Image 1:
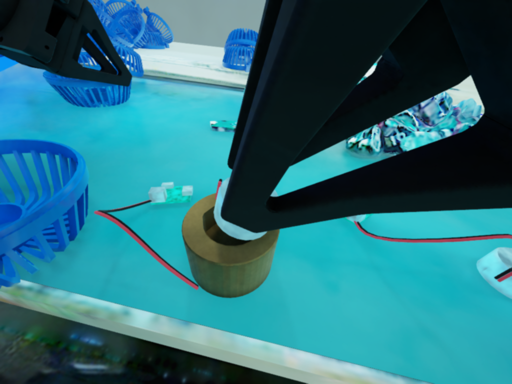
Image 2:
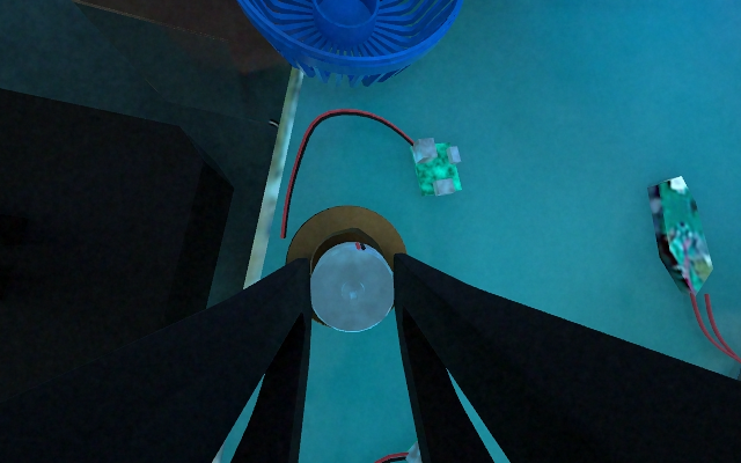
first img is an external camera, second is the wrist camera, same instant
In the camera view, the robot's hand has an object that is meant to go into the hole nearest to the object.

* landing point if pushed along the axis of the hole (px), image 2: [351, 279]
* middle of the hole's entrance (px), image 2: [349, 265]
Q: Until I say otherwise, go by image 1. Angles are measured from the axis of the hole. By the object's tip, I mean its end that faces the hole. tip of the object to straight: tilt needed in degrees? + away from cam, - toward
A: -5°
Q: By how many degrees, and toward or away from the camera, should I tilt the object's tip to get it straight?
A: 5 degrees, toward the camera.
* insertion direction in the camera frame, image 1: [-0.08, 0.77, 0.63]
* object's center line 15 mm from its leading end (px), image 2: [353, 294]
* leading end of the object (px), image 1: [243, 214]
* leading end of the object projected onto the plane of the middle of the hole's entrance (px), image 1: [242, 220]
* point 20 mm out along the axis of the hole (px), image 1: [232, 182]
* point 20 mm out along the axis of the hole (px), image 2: [355, 265]
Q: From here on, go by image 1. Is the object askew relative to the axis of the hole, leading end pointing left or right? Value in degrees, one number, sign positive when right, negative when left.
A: -12
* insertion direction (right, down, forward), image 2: [-0.15, 0.12, 0.98]
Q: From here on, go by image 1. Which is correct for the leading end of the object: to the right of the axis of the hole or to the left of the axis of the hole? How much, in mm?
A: 4.4 mm right
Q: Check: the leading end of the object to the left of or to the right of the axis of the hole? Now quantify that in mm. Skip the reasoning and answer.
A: 4.4 mm right
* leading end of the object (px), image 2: [352, 280]
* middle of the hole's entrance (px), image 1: [232, 220]
